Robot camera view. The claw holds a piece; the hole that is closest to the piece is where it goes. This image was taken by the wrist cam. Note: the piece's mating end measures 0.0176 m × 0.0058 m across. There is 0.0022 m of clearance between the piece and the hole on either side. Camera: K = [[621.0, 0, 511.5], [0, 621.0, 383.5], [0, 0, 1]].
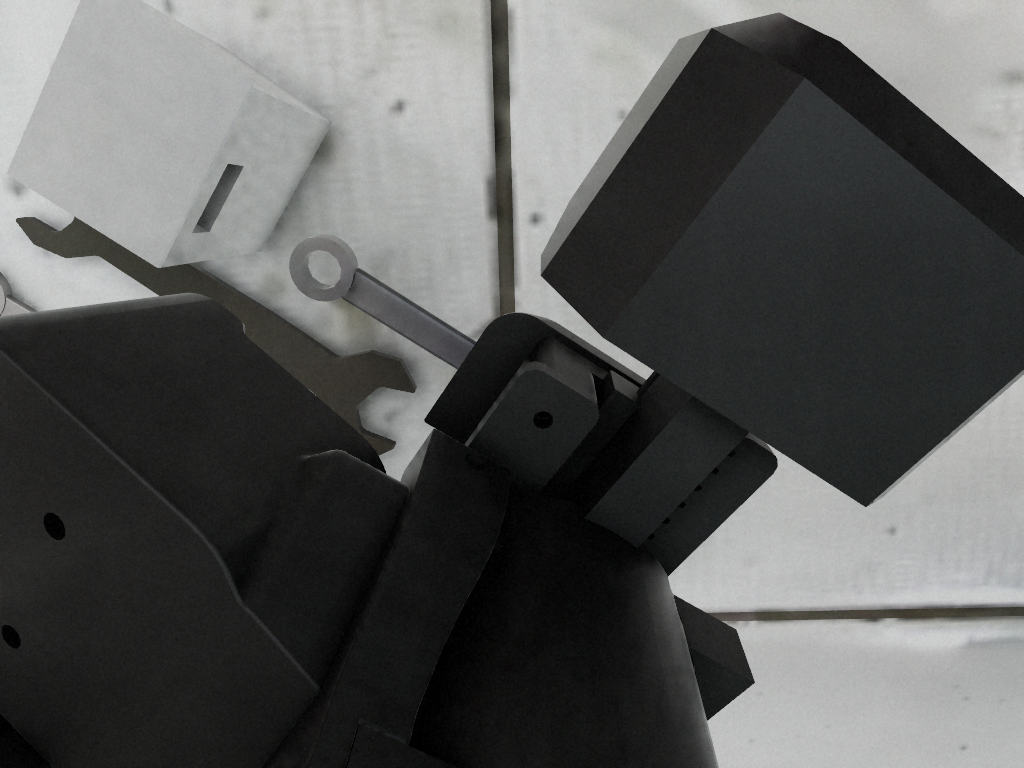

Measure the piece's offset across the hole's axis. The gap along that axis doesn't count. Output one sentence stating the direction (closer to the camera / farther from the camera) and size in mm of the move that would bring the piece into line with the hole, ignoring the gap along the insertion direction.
Move it 7.3 mm farther from the camera.

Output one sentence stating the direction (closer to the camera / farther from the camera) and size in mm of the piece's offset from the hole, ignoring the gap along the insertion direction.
The piece is 7.3 mm closer to the camera.

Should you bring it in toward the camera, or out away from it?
Out away from it

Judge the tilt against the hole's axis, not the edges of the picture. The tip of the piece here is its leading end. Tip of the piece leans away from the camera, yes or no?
No

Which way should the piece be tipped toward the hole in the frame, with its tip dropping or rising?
rising

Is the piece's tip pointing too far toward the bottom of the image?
Yes

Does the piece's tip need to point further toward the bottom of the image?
No
